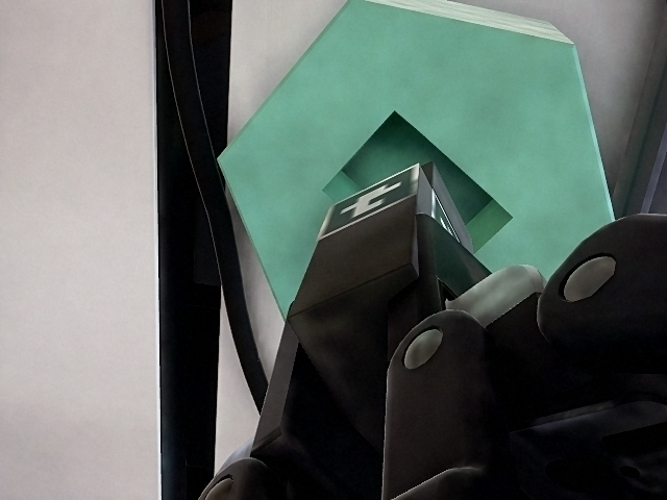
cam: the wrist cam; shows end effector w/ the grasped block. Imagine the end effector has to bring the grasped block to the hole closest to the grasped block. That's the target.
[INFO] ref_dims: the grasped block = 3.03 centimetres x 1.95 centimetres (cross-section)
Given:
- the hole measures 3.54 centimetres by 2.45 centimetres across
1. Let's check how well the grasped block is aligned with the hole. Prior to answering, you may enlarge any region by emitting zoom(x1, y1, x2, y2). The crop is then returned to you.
zoom(190, 20, 600, 430)
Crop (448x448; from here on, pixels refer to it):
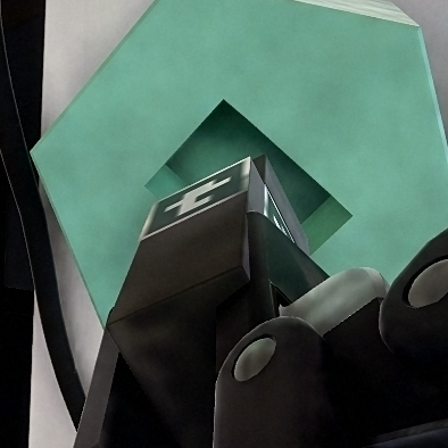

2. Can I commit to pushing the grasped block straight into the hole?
No. Roll the grasped block 21° counterclockwise, as seen from its rear end. Move the grasped block 3 mm towards the camera. Then push it straight in.

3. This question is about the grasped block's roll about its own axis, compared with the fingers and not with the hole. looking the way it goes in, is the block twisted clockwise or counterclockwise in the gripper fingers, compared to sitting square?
clockwise

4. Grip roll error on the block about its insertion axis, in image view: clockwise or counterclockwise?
clockwise
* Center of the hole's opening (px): (247, 200)
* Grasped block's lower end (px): (242, 217)
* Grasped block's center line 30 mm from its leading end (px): (237, 277)
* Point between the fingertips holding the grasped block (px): (230, 305)
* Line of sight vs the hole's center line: 20°
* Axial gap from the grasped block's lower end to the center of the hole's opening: 3 mm
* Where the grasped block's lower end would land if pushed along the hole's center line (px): (243, 212)
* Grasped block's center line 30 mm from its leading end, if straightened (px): (237, 281)
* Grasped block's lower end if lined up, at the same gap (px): (247, 205)
